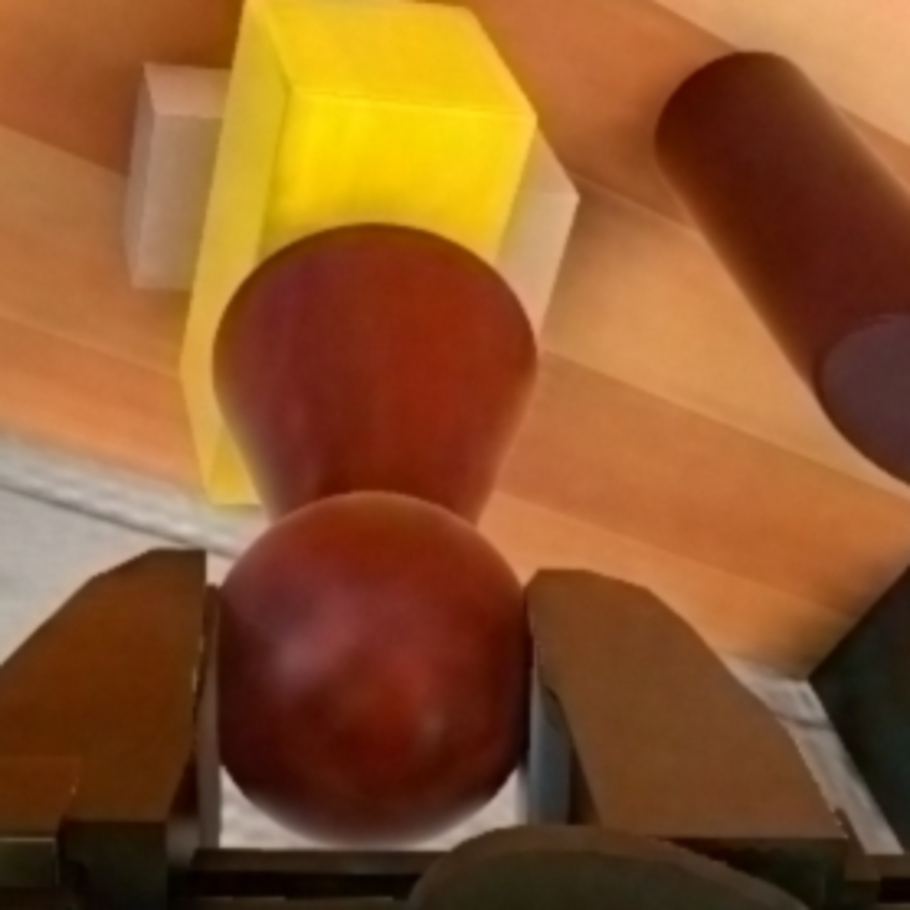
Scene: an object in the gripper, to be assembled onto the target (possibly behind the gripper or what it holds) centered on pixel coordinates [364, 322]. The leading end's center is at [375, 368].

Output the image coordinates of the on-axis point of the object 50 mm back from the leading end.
[371, 630]
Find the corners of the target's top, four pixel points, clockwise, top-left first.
[289, 87], [543, 114], [425, 512], [205, 508]
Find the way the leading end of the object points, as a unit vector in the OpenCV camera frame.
[-0.02, -0.51, 0.86]
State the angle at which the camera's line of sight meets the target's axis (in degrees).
37 degrees
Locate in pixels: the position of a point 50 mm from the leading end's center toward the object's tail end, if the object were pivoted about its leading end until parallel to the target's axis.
[485, 671]
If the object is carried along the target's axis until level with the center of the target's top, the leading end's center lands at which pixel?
[365, 341]
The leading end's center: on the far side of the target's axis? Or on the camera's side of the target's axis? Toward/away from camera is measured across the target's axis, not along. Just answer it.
far side
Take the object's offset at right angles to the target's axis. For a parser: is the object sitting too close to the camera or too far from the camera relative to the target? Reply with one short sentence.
It is too far from the camera.
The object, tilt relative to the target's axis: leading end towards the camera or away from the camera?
away
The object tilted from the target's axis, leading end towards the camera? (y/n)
no
